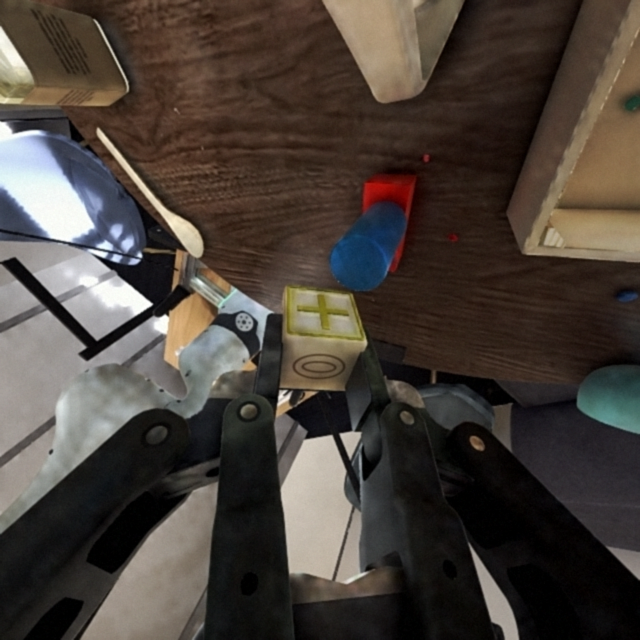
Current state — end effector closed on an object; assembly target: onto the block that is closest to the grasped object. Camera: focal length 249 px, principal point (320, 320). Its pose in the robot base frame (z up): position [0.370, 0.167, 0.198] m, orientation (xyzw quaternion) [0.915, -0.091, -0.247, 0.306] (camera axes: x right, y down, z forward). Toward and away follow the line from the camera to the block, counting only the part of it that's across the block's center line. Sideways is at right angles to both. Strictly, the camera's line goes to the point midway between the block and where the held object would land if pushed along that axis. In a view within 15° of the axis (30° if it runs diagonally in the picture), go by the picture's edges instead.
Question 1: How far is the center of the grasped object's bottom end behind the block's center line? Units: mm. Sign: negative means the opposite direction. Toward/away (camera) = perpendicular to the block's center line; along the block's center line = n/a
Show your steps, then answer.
Leading end at (313, 314), block at (356, 266)
Gap along the axis ≈ 28.6 mm
Pushed straight on, it lands at (335, 283)
Its miss has a component of 26.3 px away from the viewer
Scale that way ≈ 1.63 px/mm
Offset = 26.3 / 1.63 = 16.1 mm
=> 16.1
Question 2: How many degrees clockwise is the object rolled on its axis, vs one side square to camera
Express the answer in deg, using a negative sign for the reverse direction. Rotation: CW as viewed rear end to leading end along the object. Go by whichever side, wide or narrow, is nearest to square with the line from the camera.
14
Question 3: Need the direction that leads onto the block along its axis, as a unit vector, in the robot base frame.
[0.00, 0.00, -1.00]
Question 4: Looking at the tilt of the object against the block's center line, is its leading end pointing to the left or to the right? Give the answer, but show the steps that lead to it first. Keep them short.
Leading end at (313, 314)
20 mm back along its center line: (315, 346)
If it were straight, that would be at (292, 344)
The difference has a component of 20.3 px to the right
At about 2.49 px/mm, that's 20.3 / 2.49 = 8.2 mm
Its rear end leans asin(8.2 / 20) = 24° that way, so its leading end points to the left
=> Left
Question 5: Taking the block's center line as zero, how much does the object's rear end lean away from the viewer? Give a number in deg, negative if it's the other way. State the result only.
-13
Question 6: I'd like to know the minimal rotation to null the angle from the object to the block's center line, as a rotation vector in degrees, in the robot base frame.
[-9, -26, 0]
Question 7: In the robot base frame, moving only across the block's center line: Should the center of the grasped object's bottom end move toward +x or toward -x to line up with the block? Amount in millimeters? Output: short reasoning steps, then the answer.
Move to the right ≈ 4.1 mm, along [0.70, -0.72, 0.00]
Move away from the viewer ≈ -16.2 mm, along [-0.72, -0.70, 0.00]
x: 4.1 × 0.7 + -16.2 × -0.72 = 14.5 mm
=> +x, 14.5 mm
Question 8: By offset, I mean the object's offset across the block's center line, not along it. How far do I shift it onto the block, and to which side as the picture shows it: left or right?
4.1 mm to the right
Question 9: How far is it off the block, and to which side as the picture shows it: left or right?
4.1 mm to the left
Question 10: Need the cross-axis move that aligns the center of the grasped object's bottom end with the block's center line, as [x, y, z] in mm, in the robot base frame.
[14.4, 8.3, 0.0]
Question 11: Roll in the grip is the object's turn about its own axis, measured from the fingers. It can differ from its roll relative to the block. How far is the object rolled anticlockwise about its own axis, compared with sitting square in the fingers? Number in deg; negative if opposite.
0
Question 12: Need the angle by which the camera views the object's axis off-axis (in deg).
39°
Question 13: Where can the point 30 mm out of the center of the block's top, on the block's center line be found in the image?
(334, 299)
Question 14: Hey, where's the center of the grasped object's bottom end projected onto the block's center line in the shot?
(336, 297)
